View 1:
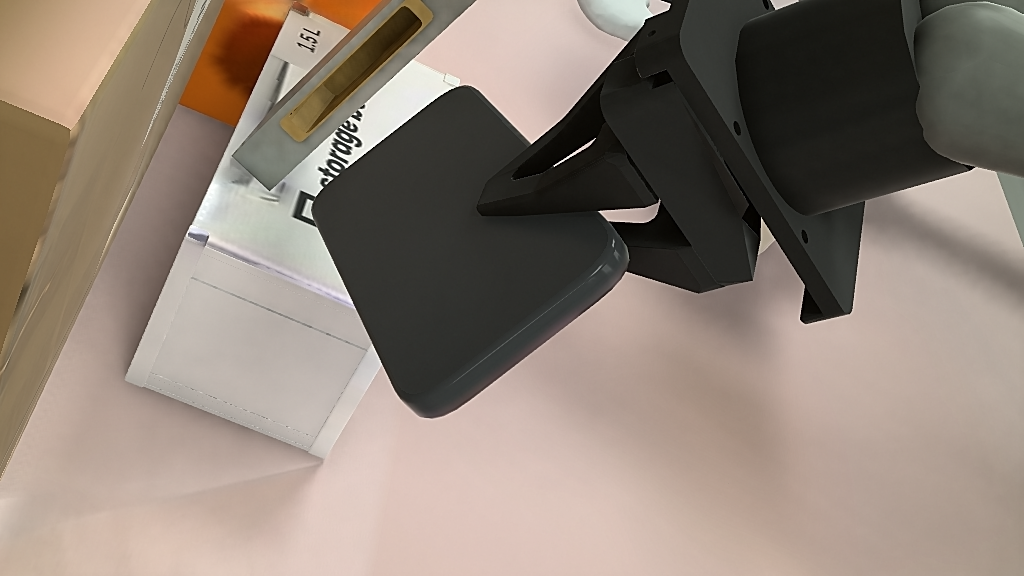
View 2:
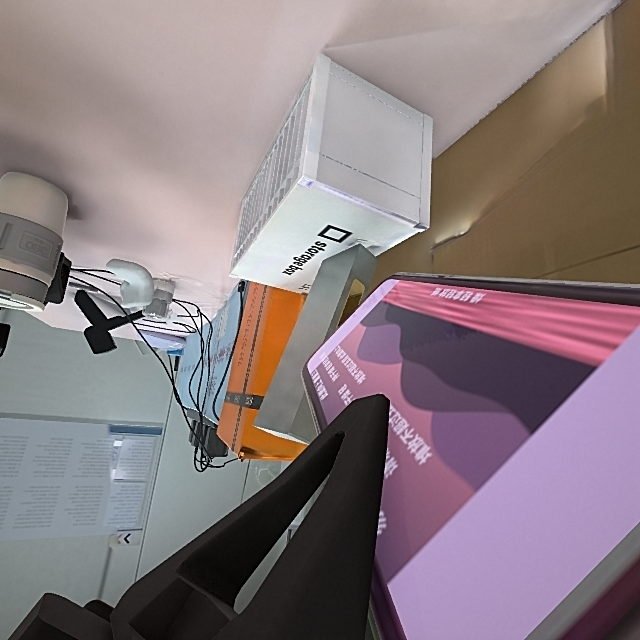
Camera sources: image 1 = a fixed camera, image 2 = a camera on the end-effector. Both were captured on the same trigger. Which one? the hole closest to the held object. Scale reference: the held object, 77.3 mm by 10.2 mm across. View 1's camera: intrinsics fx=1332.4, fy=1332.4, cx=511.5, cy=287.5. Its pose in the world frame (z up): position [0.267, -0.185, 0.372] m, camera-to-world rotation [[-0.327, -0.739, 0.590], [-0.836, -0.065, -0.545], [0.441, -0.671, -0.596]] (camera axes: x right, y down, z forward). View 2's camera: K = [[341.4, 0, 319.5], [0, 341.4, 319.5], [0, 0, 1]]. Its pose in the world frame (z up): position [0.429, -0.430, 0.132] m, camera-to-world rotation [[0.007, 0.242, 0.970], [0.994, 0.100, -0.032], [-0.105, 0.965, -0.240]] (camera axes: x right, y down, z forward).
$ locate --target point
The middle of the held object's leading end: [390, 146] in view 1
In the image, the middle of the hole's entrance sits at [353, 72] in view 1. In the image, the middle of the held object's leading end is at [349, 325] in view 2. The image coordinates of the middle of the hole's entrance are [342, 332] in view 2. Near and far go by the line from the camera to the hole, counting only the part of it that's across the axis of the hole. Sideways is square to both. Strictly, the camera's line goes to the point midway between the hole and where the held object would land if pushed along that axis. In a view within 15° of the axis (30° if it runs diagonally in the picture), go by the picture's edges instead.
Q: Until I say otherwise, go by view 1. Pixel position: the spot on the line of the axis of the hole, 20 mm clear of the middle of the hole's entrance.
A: [336, 93]

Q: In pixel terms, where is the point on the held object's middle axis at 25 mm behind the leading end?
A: [406, 168]

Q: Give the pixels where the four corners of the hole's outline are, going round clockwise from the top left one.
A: [287, 116], [404, 3], [424, 24], [306, 135]

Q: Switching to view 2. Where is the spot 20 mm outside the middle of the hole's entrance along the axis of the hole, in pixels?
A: [360, 329]

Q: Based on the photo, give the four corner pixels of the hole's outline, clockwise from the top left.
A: [352, 284], [362, 292], [330, 385], [318, 378]

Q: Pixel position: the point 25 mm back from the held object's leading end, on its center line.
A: [361, 333]

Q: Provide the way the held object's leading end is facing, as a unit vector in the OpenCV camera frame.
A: [-0.14, -0.16, 0.98]

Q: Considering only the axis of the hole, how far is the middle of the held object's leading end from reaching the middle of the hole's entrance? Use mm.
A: 43.5 mm

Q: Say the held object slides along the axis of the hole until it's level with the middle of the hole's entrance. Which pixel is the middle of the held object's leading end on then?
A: [307, 333]

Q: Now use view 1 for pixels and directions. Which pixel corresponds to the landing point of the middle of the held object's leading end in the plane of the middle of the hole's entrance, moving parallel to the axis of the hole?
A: [423, 96]

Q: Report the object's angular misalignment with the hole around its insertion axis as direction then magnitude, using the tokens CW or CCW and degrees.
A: CW 12

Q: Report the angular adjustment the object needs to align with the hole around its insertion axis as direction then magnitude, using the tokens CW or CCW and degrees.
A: CCW 12

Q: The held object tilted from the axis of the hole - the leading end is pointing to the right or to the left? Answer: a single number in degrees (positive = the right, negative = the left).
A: -20

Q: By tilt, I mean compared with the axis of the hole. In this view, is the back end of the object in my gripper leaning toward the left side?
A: No

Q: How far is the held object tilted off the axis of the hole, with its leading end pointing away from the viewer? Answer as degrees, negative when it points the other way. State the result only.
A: 26
